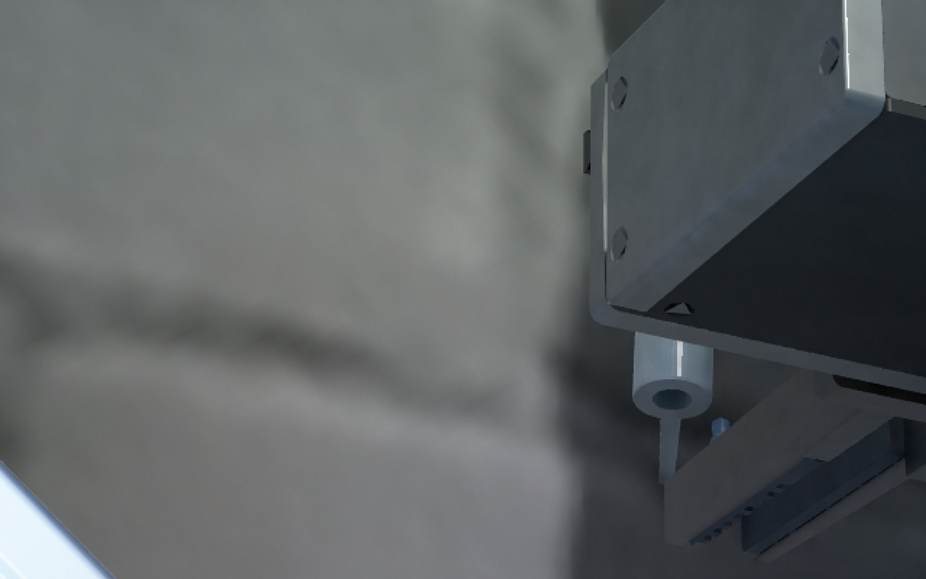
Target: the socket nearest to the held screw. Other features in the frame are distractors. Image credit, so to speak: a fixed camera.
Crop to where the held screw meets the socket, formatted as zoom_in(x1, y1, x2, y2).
zoom_in(590, 310, 810, 530)
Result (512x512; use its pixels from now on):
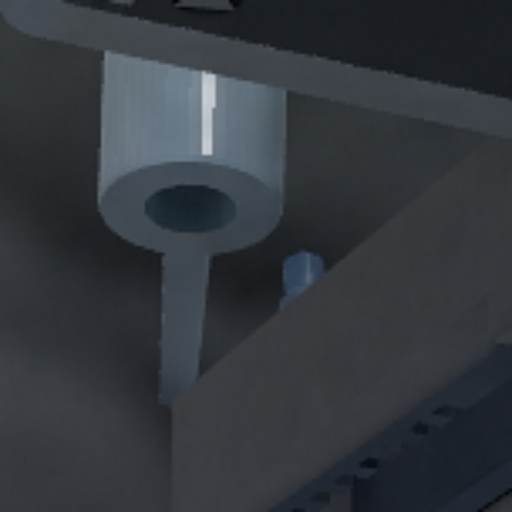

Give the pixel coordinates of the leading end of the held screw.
(301, 251)

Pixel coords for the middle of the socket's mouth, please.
(190, 209)

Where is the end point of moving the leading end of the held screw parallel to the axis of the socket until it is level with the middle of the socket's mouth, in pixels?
(302, 226)

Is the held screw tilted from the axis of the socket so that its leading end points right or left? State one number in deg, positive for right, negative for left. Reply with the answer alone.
-5

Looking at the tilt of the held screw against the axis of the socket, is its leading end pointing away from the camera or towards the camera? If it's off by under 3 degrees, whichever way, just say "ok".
away

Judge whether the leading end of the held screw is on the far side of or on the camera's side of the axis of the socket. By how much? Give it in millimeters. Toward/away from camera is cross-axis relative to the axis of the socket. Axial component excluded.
far side, 2 mm

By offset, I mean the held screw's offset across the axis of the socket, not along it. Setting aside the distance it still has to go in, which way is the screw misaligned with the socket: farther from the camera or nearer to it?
Farther

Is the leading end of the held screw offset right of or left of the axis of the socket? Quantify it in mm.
right, 9 mm

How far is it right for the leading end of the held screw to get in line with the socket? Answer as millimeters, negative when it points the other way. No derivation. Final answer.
-9

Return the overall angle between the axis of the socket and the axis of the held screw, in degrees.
11 degrees
